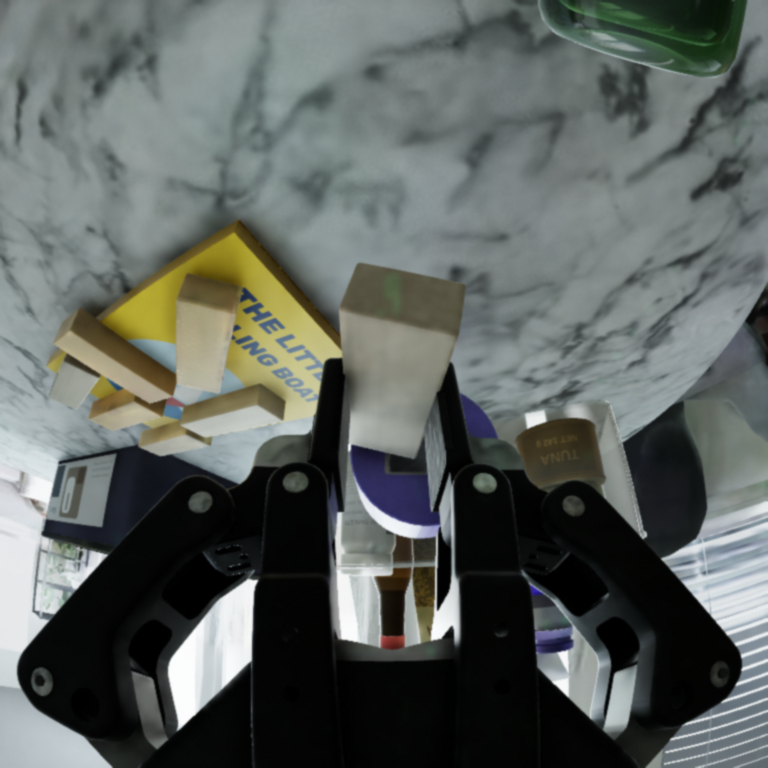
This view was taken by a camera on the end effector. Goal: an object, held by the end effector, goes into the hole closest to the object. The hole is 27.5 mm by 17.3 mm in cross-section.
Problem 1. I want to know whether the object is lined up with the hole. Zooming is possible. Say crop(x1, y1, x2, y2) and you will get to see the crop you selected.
crop(260, 290, 550, 580)
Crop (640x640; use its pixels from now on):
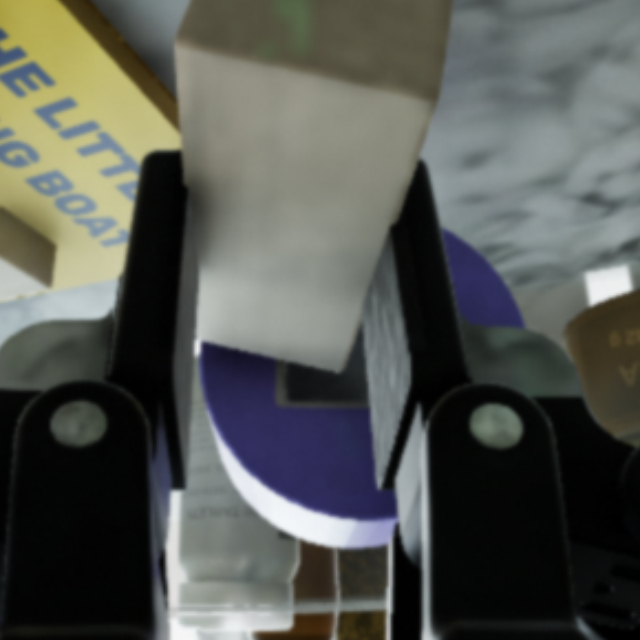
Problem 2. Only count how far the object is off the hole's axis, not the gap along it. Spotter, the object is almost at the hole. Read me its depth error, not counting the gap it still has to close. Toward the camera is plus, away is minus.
-3.8 mm
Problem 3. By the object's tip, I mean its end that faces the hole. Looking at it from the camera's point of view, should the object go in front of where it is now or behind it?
front
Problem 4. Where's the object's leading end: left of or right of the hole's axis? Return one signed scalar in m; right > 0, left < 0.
-0.0155
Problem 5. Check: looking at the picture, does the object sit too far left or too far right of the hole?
Too far left
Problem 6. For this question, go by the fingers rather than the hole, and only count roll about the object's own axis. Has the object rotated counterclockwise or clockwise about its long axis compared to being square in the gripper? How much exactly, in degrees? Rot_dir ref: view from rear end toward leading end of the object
Clockwise, 13°
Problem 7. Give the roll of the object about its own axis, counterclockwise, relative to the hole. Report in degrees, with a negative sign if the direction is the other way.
-12
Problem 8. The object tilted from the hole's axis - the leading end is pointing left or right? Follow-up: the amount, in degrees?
Left, 3°
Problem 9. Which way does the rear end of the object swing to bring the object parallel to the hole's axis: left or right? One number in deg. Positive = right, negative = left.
-3
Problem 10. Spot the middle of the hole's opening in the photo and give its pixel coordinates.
(367, 352)
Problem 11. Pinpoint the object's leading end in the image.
(278, 317)
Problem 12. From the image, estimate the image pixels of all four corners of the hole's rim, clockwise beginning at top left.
(286, 304), (446, 306), (451, 402), (284, 401)
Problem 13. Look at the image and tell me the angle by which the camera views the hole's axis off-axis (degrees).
21°
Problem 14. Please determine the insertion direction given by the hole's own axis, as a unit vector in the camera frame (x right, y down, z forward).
[0.01, 0.49, 0.87]
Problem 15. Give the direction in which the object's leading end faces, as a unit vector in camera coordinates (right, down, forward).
[-0.05, 0.50, 0.87]
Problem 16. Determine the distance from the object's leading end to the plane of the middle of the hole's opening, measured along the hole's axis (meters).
0.0016 m
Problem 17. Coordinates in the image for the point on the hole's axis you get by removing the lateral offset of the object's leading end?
(368, 349)
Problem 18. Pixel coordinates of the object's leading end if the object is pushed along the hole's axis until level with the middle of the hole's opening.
(278, 321)
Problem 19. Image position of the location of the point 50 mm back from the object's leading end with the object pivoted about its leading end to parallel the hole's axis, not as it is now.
(276, 156)
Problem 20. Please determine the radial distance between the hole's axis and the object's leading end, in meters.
0.0160 m
